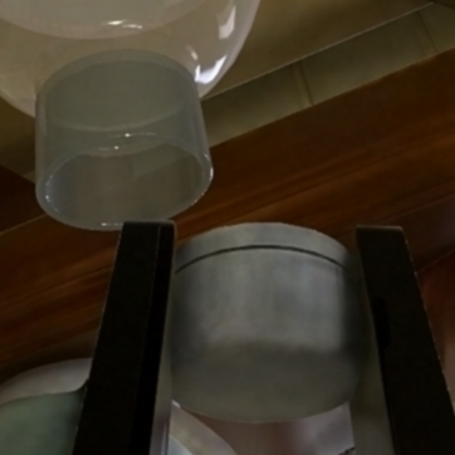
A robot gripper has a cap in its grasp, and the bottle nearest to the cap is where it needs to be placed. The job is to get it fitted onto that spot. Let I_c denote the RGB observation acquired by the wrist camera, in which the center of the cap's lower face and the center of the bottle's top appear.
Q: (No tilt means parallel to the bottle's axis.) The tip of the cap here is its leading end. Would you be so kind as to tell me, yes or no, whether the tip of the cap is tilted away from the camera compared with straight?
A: Yes
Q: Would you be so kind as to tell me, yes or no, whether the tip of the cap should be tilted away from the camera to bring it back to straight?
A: No
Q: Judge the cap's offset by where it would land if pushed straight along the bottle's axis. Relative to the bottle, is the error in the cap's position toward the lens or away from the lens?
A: Away from the lens
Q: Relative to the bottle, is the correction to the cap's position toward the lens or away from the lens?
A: Toward the lens
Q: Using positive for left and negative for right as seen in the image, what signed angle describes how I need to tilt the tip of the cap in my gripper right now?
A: 10°
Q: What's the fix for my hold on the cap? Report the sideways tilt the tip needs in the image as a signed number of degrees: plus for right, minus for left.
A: -10°
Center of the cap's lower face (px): [260, 273]
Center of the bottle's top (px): [126, 187]
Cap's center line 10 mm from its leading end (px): [262, 344]
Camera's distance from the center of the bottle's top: 11.6 cm
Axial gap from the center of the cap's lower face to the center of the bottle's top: 15.6 mm
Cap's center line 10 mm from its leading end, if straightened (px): [275, 346]
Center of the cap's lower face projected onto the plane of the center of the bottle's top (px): [239, 178]
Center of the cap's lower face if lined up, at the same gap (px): [136, 287]
